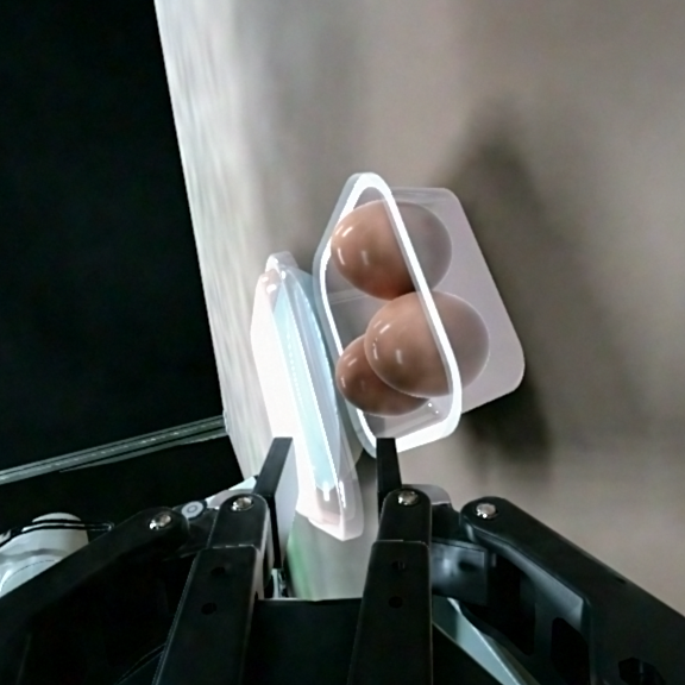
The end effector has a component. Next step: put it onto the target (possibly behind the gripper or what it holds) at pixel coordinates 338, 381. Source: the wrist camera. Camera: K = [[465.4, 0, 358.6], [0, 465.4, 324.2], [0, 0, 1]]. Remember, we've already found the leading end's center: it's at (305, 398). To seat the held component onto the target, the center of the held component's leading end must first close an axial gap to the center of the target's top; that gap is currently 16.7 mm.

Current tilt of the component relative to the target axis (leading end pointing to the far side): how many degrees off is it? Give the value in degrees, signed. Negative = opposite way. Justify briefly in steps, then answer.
If it were straight, the component would be seen about 76° from end-on
It's seen about 80° from end-on
Its tail end leans 80 - 76 = 4° to the far side, so its leading end points to the near side
Answer: -4

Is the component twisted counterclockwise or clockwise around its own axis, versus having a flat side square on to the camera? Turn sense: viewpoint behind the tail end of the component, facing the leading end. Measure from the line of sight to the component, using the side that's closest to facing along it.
counterclockwise

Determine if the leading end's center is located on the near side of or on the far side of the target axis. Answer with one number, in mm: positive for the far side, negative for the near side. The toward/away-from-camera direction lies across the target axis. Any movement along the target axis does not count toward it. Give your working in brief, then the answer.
Leading end at (305, 398), target at (338, 381)
Gap along the axis ≈ 16.7 mm
Pushed straight on, it lands at (342, 388)
Its miss has a component of 2.1 px to the near side
Scale that way ≈ 0.74 px/mm
Offset = 2.1 / 0.74 = 2.8 mm
Answer: -2.8

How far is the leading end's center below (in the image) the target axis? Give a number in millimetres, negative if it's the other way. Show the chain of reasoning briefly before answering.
Leading end at (305, 398), target at (338, 381)
Gap along the axis ≈ 16.7 mm
Pushed straight on, it lands at (342, 388)
Its miss has a component of 8.6 px toward the bottom of the picture
Scale that way ≈ 2.34 px/mm
Offset = 8.6 / 2.34 = 3.7 mm
Answer: 3.7
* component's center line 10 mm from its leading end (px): (281, 404)
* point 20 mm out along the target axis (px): (294, 392)
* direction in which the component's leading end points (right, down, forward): [0.93, -0.20, 0.32]
